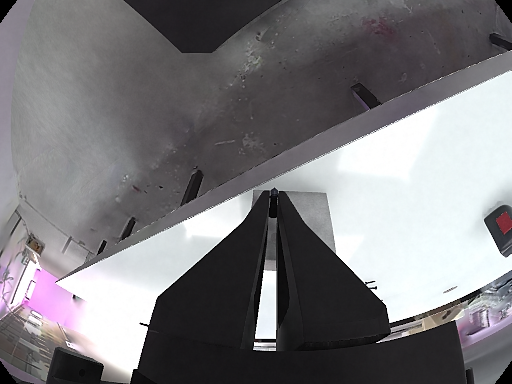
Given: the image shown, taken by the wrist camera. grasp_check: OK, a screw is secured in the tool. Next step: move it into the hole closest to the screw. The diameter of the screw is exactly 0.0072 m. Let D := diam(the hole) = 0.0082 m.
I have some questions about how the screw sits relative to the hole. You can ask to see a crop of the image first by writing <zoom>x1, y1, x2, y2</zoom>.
<zoom>200, 160, 300, 260</zoom>
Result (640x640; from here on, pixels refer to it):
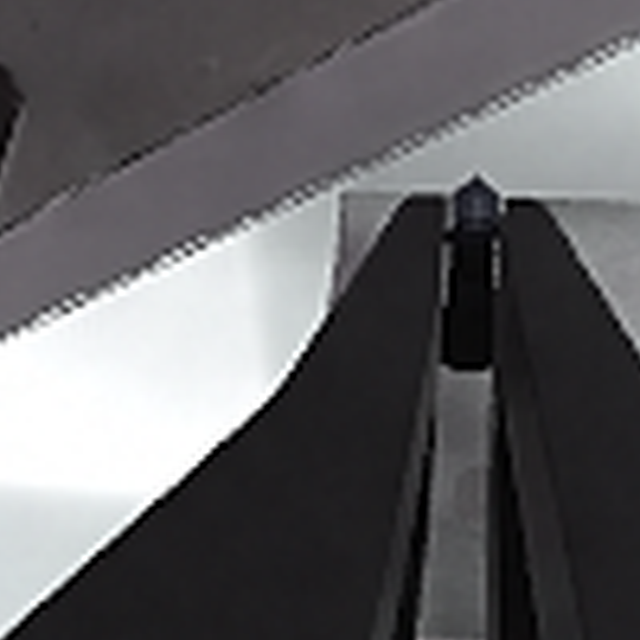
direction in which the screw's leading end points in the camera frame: [0.02, 0.68, 0.74]
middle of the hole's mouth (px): (491, 497)
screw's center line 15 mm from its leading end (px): (475, 212)
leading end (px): (466, 337)
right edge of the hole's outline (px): (532, 500)
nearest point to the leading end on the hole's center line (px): (510, 313)
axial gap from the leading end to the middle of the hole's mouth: 29.1 mm
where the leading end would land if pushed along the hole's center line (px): (454, 519)
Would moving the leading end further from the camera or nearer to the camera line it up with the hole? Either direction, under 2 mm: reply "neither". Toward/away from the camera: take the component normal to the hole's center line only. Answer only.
further
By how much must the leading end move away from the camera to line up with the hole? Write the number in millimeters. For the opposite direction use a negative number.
2.8
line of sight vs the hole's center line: 31°
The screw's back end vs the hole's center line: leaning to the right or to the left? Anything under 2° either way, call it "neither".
neither
